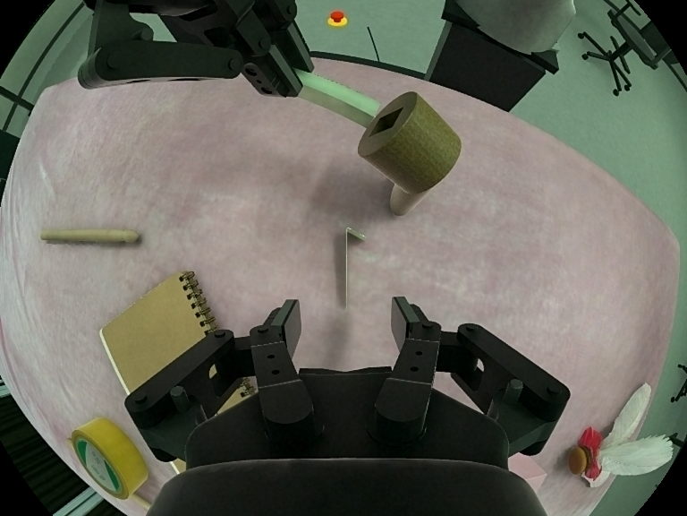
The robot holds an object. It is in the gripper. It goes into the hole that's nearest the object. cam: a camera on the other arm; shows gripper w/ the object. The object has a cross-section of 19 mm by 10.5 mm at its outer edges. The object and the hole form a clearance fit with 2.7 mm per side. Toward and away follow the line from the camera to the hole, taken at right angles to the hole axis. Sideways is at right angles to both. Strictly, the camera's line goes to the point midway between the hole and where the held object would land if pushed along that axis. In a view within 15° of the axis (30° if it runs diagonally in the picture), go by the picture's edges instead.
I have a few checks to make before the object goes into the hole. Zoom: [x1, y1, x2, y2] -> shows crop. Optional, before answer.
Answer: [260, 20, 430, 190]
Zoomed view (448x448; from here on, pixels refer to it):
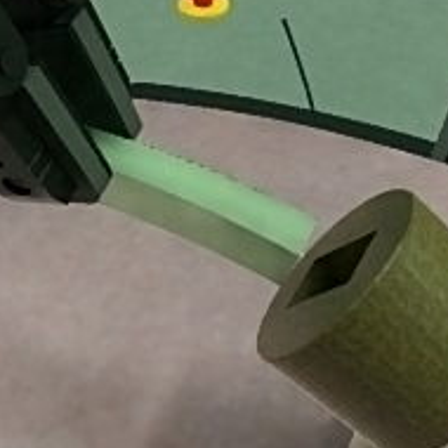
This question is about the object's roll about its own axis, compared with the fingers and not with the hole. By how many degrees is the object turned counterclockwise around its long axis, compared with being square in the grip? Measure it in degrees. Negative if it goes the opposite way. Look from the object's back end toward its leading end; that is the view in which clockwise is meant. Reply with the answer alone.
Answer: -5
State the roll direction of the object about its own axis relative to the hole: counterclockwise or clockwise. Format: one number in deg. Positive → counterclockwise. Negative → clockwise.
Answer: -5
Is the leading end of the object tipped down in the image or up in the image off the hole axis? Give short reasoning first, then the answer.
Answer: Leading end at [298, 254]
30 mm back along its center line: [171, 199]
If it were straight, that would be at [188, 171]
The difference has a component of 33.8 px down in the image
At about 4.58 px/mm, that's 33.8 / 4.58 = 7.4 mm
Its back end leans asin(7.4 / 30) = 14° that way, so its leading end points up in the image
Final answer: up
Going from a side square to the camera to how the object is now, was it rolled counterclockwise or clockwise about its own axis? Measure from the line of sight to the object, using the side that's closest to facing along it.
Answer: counterclockwise
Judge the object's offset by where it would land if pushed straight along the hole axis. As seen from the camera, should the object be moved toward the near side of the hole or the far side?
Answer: near
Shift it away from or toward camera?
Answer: Toward
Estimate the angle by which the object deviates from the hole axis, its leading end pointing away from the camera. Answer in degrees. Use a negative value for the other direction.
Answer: -11
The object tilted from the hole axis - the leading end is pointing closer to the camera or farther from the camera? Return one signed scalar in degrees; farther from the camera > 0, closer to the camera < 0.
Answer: -11
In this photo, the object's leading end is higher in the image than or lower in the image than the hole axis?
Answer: lower
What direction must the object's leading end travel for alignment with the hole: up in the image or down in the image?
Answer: up
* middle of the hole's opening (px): [330, 270]
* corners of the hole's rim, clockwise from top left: [314, 259], [378, 228], [348, 282], [285, 309]
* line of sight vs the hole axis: 73°
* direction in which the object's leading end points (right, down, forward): [0.91, 0.37, 0.17]
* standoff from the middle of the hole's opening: 5.9 mm
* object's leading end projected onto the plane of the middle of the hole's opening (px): [318, 270]
